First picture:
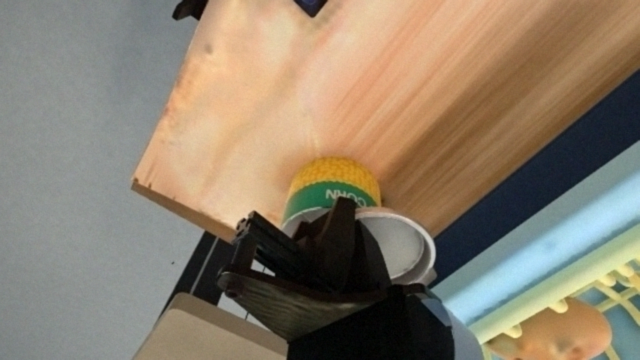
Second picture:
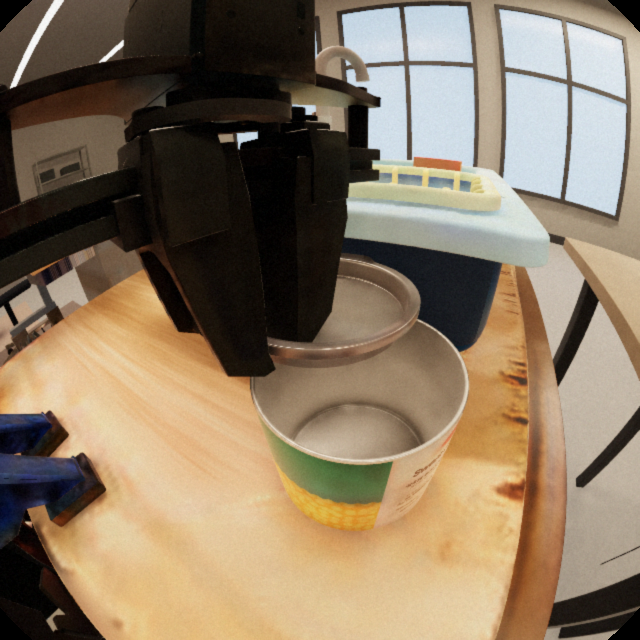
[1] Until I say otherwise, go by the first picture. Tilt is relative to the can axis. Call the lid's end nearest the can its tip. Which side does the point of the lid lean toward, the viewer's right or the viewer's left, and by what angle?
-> The viewer's left, 2°

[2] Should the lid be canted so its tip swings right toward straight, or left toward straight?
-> Right

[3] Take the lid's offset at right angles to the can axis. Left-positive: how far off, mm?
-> -22.8 mm

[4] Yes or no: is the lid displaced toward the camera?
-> Yes

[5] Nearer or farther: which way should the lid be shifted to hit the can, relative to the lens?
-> Farther

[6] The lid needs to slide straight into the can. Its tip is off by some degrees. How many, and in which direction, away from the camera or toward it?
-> 3 degrees, toward the camera.

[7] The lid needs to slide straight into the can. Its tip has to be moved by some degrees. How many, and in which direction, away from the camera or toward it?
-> 3 degrees, away from the camera.

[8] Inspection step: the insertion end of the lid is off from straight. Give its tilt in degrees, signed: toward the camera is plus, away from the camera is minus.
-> 3°
